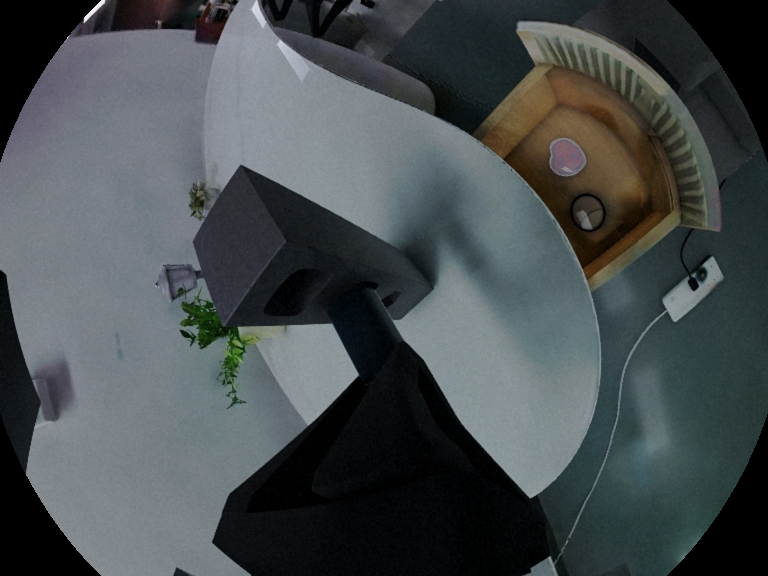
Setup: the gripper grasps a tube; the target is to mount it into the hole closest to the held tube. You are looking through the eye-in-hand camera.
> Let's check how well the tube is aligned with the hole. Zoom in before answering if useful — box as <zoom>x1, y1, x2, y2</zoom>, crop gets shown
<zoom>280, 220, 420, 360</zoom>
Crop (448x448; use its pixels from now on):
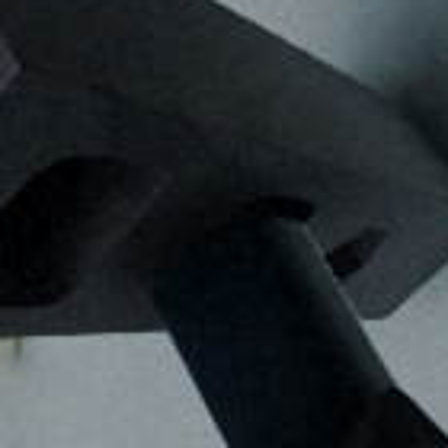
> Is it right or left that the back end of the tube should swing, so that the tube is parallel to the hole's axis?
right
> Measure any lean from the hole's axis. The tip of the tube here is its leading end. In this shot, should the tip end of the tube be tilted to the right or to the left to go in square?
It should be tilted to the left.
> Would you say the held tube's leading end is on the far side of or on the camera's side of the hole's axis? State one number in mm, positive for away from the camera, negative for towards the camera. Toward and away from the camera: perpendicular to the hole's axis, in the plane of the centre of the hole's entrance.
-9
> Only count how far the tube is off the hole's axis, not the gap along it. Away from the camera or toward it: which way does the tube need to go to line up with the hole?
away
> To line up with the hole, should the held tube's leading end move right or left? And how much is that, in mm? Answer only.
right, 2 mm
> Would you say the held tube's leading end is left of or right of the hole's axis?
left
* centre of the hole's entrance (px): (235, 254)
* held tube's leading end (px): (224, 259)
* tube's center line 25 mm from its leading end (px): (309, 415)
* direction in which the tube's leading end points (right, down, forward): [-0.48, -0.81, 0.33]
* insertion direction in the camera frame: [-0.59, -0.73, 0.33]
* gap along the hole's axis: 3 mm
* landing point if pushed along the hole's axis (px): (211, 242)
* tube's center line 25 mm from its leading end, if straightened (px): (330, 401)
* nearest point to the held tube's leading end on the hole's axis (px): (247, 270)
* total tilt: 8°
